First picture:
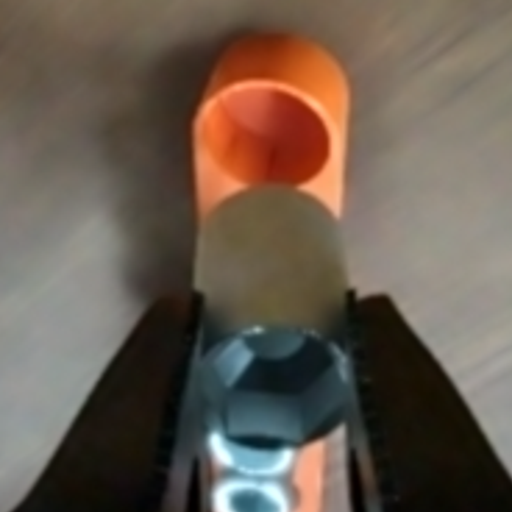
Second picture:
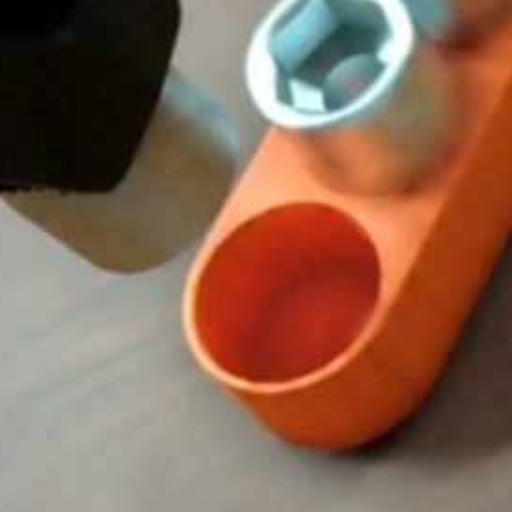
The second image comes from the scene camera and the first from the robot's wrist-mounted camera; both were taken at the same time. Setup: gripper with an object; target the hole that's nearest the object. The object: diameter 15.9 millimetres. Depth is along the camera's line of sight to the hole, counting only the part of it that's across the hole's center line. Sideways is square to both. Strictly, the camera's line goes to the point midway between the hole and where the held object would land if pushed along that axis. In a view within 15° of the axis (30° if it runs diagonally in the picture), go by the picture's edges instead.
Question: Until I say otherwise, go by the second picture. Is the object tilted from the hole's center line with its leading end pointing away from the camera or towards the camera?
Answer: Towards
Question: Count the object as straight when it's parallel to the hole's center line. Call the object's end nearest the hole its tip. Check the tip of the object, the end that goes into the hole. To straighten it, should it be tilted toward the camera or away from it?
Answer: Away from it
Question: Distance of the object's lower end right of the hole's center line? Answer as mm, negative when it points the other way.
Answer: -1.9
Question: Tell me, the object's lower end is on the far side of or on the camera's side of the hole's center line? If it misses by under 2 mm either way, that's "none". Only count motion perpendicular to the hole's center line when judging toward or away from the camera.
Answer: Far side
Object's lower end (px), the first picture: (270, 241)
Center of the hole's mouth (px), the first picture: (266, 139)
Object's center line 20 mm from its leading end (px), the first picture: (275, 386)
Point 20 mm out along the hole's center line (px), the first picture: (235, 256)
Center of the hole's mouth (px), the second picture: (286, 292)
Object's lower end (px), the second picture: (157, 183)
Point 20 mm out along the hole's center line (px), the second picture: (183, 175)
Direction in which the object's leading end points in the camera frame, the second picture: [0.52, 0.41, 0.74]
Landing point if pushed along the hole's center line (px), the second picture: (249, 285)
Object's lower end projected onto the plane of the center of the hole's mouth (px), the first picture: (293, 139)
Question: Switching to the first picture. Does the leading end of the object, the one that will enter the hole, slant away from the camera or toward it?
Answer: away
